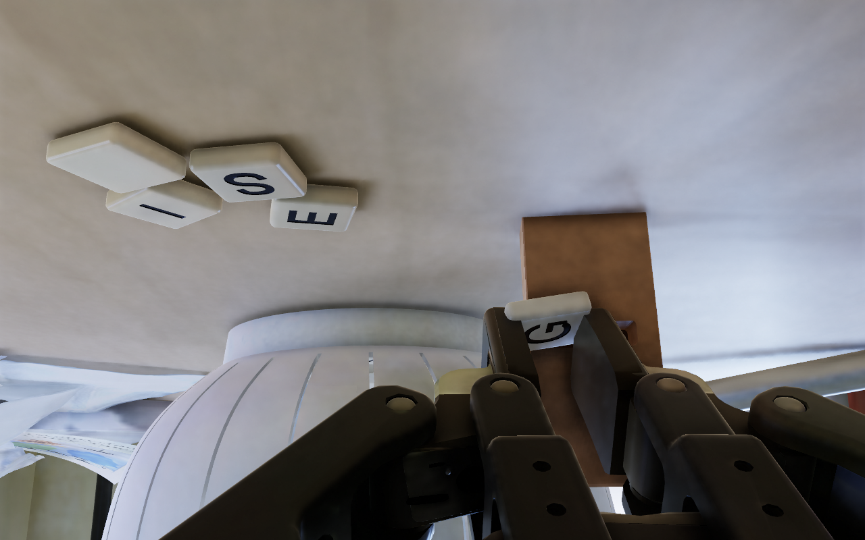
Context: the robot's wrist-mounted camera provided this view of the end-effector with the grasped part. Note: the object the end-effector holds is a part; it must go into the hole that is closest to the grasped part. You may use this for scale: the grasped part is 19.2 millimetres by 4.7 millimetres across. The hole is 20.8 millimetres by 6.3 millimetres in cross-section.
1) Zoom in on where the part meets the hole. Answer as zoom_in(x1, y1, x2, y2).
zoom_in(430, 160, 730, 460)
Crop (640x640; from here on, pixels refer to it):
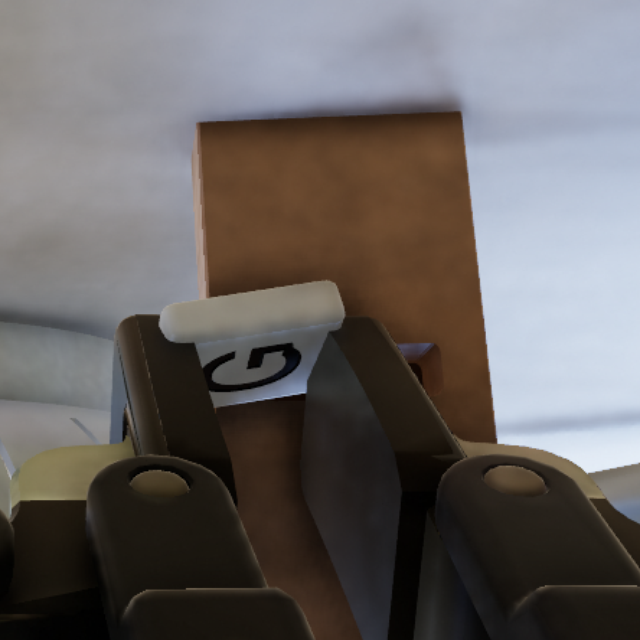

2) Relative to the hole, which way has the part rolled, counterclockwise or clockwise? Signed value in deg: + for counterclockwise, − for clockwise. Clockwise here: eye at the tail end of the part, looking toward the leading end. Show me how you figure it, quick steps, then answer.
Across its leading end, its midline runs from (152, 401) to (314, 375)
Matched to the hole, that would run from (150, 389) to (317, 387)
So it's rolled about 9° counterclockwise
Answer: 9

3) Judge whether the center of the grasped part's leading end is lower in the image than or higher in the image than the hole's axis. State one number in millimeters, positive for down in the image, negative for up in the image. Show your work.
Leading end at (233, 388), hole at (351, 372)
Gap along the axis ≈ 3.0 mm
Pushed straight in, it lands at (231, 393)
Its miss has a component of 19.8 px down in the image
Scale that way ≈ 8.49 px/mm
Offset = 19.8 / 8.49 = 2.3 mm
Answer: 2.3

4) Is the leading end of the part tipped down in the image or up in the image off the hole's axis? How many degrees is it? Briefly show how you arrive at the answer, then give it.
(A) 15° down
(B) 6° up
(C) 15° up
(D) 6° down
Leading end at (233, 388)
10 mm back along its center line: (244, 348)
If it were straight, that would be at (240, 371)
The difference has a component of 23.4 px up in the image
At about 9.04 px/mm, that's 23.4 / 9.04 = 2.6 mm
Its tail end leans asin(2.6 / 10) = 15° that way, so its leading end points down in the image
Answer: A

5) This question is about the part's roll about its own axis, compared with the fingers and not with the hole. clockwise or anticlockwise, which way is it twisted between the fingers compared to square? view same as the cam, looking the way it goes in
anticlockwise

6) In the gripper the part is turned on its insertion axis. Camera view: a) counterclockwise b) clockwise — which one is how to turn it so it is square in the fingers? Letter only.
b

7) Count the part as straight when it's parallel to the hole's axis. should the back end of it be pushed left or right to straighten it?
left

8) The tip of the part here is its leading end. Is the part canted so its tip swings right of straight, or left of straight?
Left

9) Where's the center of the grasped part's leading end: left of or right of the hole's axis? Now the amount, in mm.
14.0 mm left

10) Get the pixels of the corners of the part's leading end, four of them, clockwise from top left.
(147, 383), (309, 357), (320, 394), (156, 420)

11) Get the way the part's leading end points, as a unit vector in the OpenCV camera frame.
[0.01, 0.52, 0.85]

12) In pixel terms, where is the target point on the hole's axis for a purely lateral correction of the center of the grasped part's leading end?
(355, 367)
